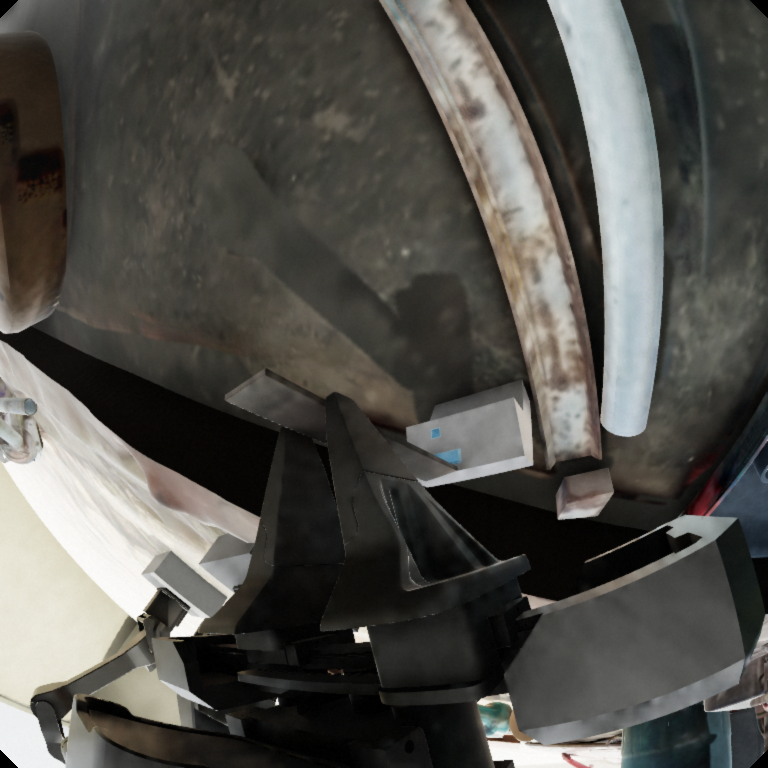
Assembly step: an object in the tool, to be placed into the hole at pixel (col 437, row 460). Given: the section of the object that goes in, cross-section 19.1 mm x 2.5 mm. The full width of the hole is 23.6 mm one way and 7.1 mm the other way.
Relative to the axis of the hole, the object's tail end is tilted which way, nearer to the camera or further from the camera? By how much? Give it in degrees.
5° further
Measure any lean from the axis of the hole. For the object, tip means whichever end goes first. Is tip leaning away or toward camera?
toward
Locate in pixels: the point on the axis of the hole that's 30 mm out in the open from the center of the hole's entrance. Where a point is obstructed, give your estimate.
(410, 446)
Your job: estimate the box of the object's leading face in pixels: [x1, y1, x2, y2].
[426, 467, 457, 480]
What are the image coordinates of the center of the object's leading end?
(441, 474)
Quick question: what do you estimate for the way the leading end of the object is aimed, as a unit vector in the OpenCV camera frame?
[0.60, 0.40, 0.69]
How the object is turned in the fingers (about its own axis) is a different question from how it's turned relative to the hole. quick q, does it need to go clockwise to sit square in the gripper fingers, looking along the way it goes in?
no
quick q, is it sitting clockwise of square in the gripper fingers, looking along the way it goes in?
yes
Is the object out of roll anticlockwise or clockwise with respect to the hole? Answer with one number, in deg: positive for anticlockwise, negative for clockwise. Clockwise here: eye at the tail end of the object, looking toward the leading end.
8
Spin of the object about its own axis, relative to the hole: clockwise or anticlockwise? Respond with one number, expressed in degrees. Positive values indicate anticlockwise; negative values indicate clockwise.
8
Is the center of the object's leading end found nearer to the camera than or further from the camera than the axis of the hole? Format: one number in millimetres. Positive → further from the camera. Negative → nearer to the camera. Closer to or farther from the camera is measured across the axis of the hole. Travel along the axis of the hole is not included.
-7.4
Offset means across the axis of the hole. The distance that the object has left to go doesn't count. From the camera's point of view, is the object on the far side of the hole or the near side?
The near side
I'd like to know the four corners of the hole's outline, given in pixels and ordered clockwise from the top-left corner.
(418, 458), (457, 449), (458, 462), (418, 470)
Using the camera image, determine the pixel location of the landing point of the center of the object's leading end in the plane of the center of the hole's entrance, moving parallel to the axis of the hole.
(444, 475)
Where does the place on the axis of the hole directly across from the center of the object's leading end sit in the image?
(435, 459)
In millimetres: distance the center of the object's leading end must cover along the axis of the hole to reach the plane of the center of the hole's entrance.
2.8 mm
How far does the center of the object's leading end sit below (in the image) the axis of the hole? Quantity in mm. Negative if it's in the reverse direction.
5.8
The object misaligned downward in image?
Yes
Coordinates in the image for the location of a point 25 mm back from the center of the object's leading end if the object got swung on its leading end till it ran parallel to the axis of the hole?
(419, 464)
